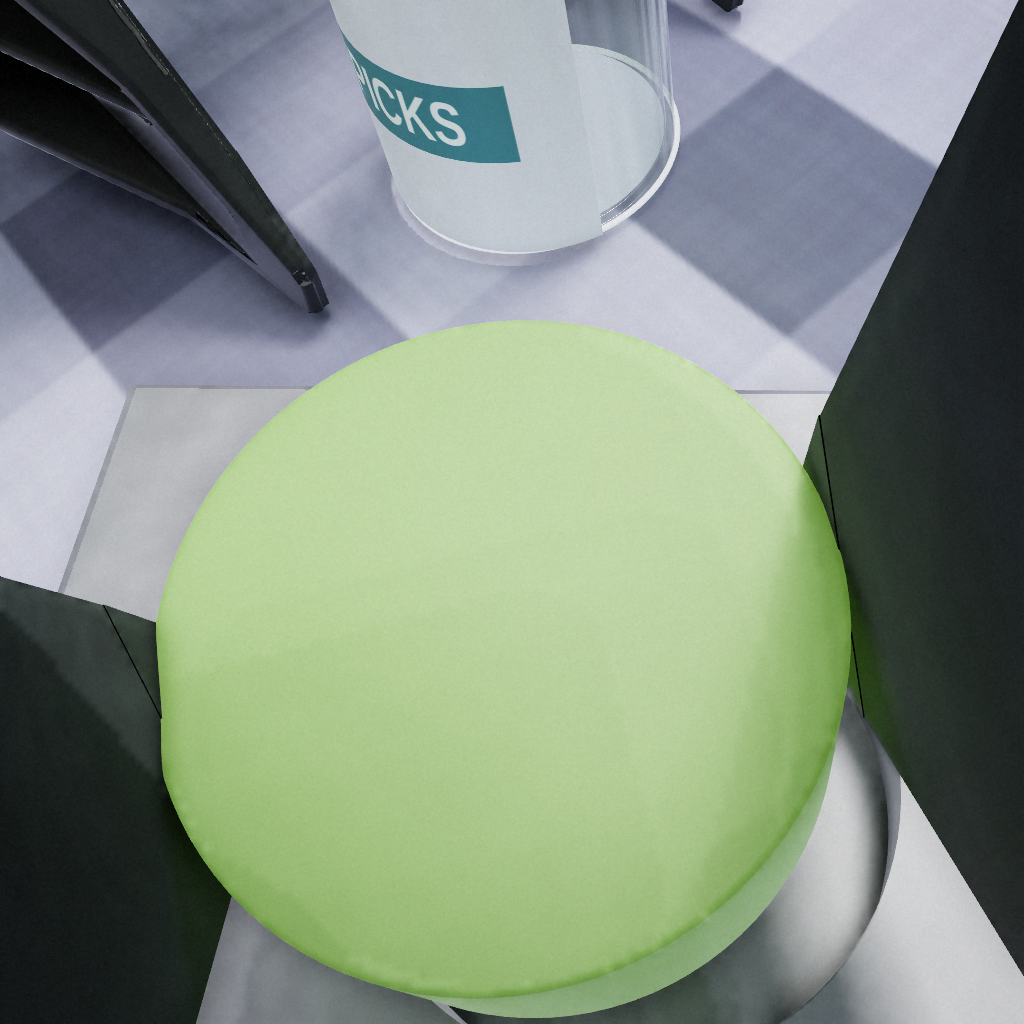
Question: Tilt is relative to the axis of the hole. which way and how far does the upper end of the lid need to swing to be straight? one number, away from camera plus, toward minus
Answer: +4°
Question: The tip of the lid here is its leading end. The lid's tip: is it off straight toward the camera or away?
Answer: Away, by 4°.
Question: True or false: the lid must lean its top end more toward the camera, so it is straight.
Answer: False
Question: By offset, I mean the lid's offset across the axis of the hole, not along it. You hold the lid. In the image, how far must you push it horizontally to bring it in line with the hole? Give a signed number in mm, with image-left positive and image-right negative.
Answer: -4.2 mm
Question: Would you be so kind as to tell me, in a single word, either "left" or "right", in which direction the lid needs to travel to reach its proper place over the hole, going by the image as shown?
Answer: right
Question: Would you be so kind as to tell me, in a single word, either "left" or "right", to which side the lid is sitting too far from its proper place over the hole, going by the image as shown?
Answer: left
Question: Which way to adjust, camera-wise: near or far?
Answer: Near.
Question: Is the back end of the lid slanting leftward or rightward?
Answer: It slants leftward.
